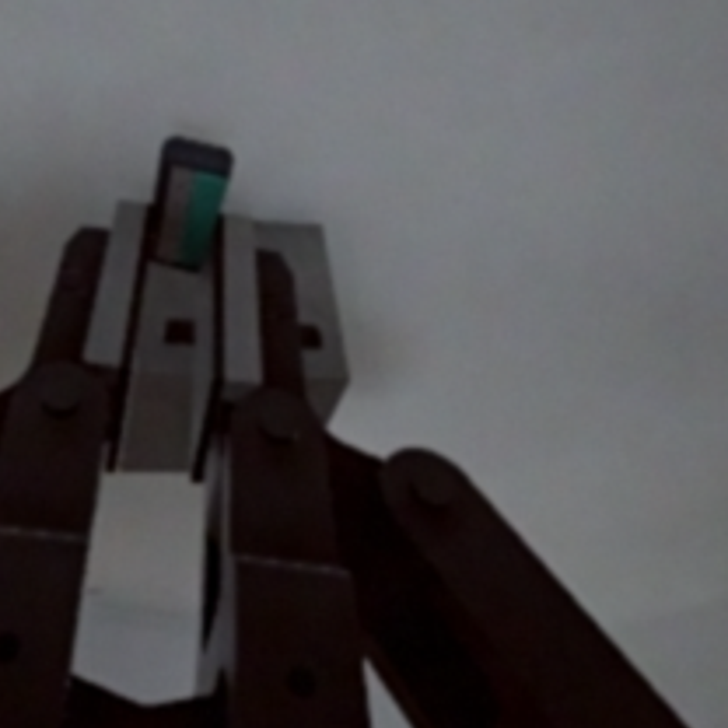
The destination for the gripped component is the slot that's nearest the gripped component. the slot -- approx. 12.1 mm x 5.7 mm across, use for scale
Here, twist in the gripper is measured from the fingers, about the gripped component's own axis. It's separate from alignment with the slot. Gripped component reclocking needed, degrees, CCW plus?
+7°

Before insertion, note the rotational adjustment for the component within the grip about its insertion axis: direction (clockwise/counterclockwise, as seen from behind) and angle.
Counterclockwise, 7°

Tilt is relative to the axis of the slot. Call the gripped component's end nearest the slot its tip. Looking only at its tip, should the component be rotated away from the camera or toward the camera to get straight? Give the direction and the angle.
Toward the camera, 11°

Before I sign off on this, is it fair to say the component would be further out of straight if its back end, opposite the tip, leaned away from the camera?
No

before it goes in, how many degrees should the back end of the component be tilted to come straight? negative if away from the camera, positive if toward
-11°

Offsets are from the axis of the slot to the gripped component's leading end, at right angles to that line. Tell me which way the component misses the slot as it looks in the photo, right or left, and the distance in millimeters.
Left, 6.1 millimeters

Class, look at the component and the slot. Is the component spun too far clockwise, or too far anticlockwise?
clockwise

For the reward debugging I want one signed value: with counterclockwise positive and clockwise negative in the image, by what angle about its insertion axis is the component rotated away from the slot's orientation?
-13°
